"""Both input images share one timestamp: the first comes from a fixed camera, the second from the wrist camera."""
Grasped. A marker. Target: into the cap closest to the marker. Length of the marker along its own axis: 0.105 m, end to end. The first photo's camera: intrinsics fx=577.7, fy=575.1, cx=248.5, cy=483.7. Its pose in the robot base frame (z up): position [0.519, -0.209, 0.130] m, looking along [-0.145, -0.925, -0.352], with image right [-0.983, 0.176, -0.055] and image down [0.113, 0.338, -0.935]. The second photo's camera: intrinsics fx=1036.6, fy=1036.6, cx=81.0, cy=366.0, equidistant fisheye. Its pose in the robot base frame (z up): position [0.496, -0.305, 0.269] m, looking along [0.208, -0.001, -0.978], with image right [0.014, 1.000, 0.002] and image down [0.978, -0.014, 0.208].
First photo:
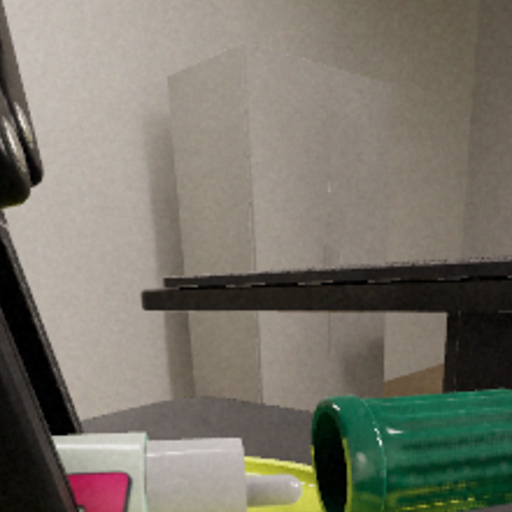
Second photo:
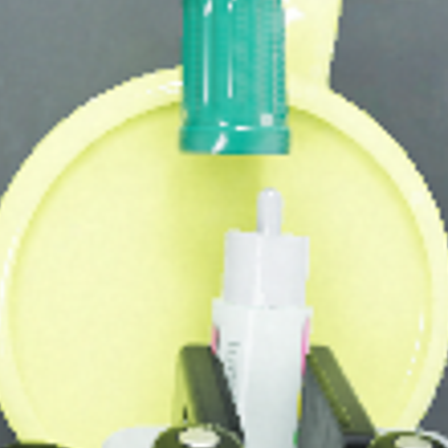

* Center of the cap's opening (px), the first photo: [329, 466]
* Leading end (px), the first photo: [302, 489]
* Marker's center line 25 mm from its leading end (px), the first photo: [97, 499]
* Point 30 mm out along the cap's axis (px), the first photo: [103, 492]
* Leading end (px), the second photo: [271, 187]
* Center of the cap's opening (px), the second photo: [234, 153]
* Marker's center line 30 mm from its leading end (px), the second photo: [259, 371]
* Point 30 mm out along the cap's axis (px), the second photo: [233, 338]
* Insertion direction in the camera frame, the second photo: [-0.01, -0.98, -0.21]
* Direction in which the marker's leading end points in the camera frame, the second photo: [0.05, -0.99, -0.16]
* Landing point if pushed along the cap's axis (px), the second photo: [271, 154]
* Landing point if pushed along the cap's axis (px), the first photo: [344, 484]
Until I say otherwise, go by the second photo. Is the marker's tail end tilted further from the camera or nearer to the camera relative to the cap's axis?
Nearer
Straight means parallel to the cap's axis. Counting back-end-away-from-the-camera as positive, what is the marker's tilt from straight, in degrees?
-3 degrees
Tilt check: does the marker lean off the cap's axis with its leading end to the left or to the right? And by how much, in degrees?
Right, 3 degrees
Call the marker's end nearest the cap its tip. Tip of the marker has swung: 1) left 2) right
2
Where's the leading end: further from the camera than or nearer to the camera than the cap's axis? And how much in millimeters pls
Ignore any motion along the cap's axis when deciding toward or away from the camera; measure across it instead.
Further, 1 mm
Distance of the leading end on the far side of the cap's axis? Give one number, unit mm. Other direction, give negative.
1
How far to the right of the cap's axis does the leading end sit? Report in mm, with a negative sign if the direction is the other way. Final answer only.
6
